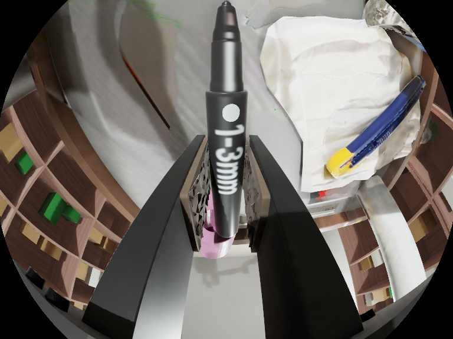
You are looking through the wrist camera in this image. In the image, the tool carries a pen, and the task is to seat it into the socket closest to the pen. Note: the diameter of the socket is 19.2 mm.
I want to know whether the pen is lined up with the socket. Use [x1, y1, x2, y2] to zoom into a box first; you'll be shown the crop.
[170, 160, 290, 280]
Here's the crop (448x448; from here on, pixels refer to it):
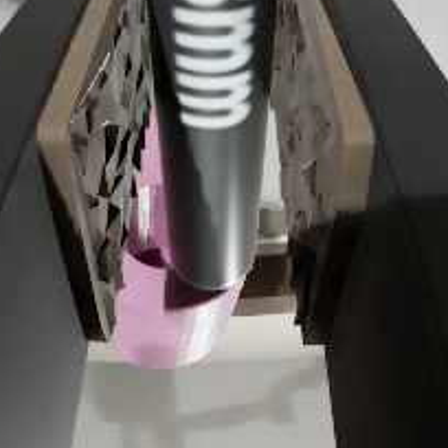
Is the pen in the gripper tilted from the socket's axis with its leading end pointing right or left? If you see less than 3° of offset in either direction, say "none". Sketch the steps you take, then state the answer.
Leading end at (212, 258)
50 mm back along its center line: (212, 45)
If it were straight, that would be at (253, 77)
The difference has a component of 44.5 px left
At about 8.03 px/mm, that's 44.5 / 8.03 = 5.5 mm
Its back end leans asin(5.5 / 50) = 6° that way, so its leading end points right
Answer: right
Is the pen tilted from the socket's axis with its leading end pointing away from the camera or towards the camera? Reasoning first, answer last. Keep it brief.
Leading end at (212, 258)
50 mm back along its center line: (212, 45)
If it were straight, that would be at (253, 77)
The difference has a component of 29.1 px away from the camera
At about 5.68 px/mm, that's 29.1 / 5.68 = 5.1 mm
Its back end leans asin(5.1 / 50) = 6° that way, so its leading end points towards the camera
Answer: towards
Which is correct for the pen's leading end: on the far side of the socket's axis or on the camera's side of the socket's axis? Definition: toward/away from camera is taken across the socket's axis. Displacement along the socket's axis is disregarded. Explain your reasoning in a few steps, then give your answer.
Leading end at (212, 258), socket at (165, 224)
Gap along the axis ≈ 2.0 mm
Pushed straight in, it lands at (211, 262)
Its miss has a component of 30.7 px towards the camera
Scale that way ≈ 4.54 px/mm
Offset = 30.7 / 4.54 = 6.8 mm
Answer: camera's side
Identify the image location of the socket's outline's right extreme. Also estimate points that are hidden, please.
(213, 232)
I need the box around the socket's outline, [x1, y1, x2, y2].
[116, 184, 214, 268]
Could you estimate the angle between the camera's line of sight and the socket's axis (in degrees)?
29
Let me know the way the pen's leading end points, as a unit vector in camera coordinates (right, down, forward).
[0.00, 0.80, 0.59]
